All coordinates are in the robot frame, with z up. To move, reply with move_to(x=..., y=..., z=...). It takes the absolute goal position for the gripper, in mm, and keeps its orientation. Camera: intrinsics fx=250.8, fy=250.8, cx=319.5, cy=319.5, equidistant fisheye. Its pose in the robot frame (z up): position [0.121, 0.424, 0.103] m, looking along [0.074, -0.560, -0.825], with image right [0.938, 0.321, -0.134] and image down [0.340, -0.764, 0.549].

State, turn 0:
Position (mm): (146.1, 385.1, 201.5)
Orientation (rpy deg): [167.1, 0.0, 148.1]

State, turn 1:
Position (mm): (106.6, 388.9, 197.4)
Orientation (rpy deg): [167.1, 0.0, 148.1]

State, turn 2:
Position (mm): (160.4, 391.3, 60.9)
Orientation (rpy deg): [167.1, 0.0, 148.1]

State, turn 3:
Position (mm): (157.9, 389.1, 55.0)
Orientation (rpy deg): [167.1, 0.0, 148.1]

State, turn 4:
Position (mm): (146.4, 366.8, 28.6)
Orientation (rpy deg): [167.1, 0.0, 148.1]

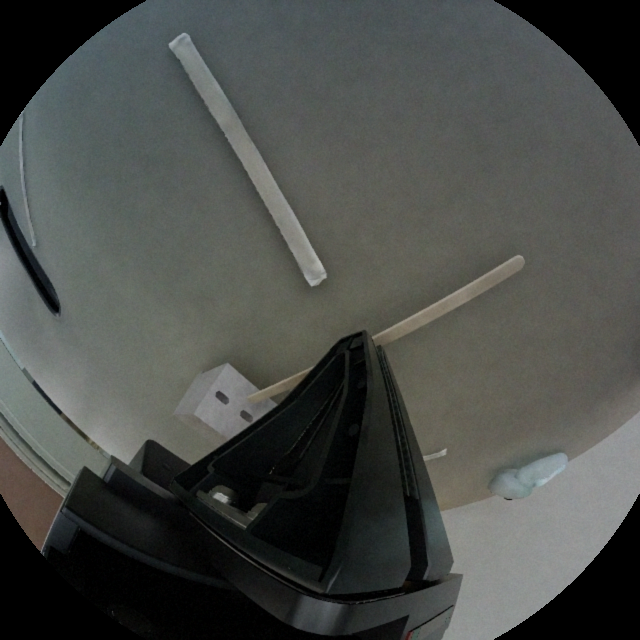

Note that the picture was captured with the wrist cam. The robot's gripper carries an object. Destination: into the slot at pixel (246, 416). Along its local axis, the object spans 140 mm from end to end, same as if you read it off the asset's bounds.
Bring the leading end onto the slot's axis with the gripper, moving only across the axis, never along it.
move_to(x=150.0, y=362.6, z=35.0)

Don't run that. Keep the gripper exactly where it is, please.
move_to(x=146.4, y=366.8, z=28.6)
